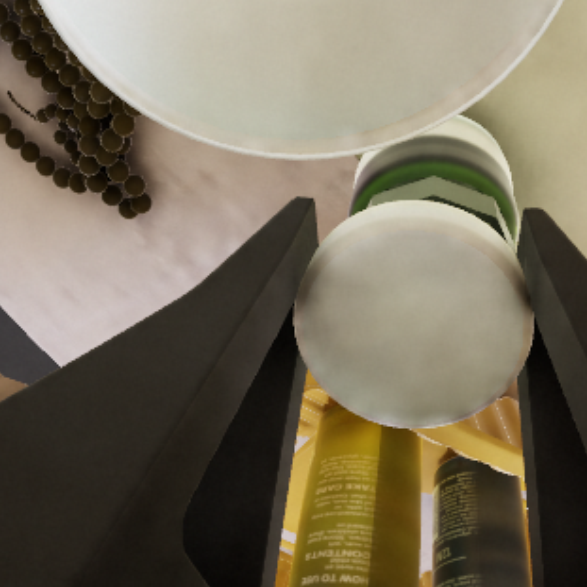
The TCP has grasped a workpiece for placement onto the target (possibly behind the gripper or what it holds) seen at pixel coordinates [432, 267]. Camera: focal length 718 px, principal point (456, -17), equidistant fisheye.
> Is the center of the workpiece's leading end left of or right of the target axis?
left
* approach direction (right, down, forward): [-0.03, -0.24, 0.97]
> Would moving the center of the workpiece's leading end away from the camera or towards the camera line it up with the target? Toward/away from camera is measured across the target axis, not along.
away
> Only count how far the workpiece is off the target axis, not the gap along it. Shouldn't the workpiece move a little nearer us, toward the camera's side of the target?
No
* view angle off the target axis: 37°
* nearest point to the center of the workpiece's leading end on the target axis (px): (432, 317)
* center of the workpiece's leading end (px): (415, 306)
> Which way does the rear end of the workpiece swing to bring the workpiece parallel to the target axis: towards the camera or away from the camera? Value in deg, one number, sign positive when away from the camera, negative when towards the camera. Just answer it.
+16
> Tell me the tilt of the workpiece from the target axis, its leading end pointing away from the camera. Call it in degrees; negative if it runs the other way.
+16
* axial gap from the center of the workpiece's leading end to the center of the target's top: 0.0125 m
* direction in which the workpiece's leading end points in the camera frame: [-0.02, 0.04, 1.00]
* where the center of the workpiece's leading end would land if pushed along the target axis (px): (416, 257)
